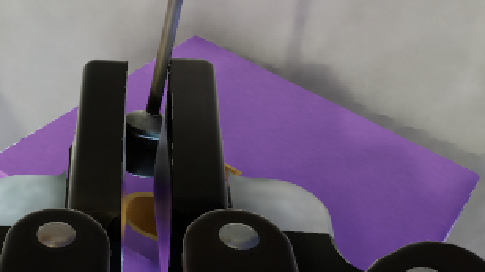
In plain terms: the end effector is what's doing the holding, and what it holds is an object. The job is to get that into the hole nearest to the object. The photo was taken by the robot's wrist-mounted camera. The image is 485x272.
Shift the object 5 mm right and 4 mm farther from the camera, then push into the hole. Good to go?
No. Swing the object's back end 6° right and 8° closer to the camera, pivoting on its leading end. Then make that move, and push it straight in.
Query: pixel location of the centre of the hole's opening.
(156, 216)
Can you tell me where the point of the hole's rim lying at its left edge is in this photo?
(126, 205)
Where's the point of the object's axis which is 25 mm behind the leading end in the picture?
(172, 13)
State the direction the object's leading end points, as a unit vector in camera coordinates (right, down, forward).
[-0.16, 0.92, 0.36]
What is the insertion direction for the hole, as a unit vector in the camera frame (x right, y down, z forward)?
[-0.23, 0.84, 0.50]
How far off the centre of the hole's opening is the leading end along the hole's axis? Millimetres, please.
10 mm
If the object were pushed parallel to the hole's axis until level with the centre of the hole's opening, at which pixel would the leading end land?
(123, 221)
